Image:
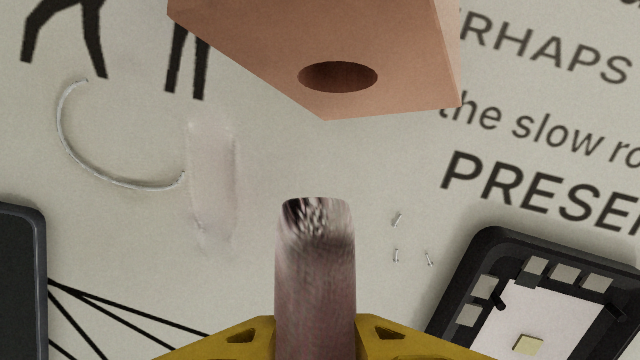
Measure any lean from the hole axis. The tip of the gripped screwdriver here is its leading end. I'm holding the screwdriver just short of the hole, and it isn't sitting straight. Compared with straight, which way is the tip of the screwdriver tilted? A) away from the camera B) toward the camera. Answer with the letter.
A
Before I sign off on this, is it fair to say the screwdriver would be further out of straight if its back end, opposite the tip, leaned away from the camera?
No
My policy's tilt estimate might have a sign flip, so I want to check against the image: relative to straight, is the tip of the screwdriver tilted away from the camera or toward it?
The tip is tilted away from the camera.
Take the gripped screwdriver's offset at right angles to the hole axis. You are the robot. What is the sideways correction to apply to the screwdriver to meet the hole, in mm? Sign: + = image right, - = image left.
+4.8 mm
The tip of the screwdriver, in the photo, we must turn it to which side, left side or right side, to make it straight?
right
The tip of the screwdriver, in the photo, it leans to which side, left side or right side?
left
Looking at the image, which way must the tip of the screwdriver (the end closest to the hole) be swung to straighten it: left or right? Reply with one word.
right
